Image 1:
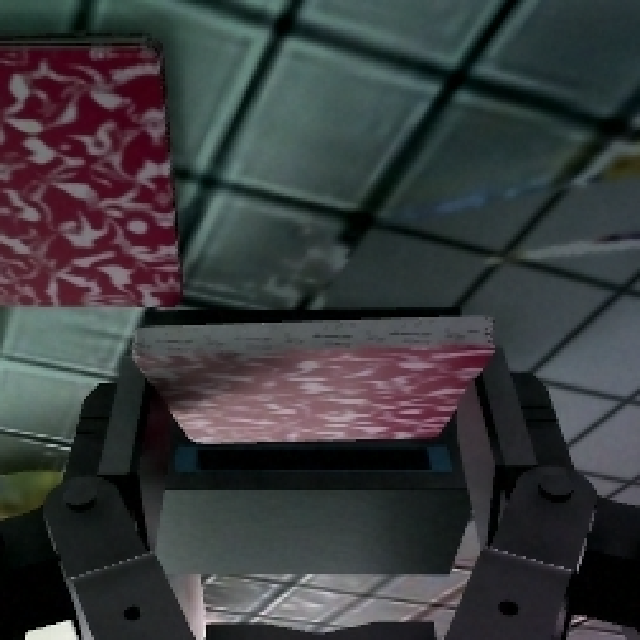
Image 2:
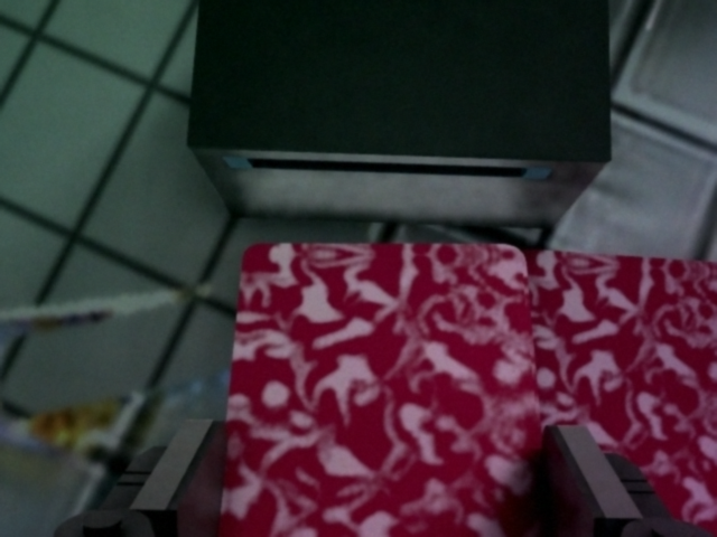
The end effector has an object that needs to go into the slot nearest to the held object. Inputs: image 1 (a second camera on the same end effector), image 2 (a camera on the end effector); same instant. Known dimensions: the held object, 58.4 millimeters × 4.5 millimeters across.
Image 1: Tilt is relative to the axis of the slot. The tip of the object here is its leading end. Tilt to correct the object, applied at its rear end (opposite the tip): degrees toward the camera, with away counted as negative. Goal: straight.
-19°

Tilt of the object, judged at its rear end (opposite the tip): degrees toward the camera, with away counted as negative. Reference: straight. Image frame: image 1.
19°

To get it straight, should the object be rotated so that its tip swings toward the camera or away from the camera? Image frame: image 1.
Toward the camera

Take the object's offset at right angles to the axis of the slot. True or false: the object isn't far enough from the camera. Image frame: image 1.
True
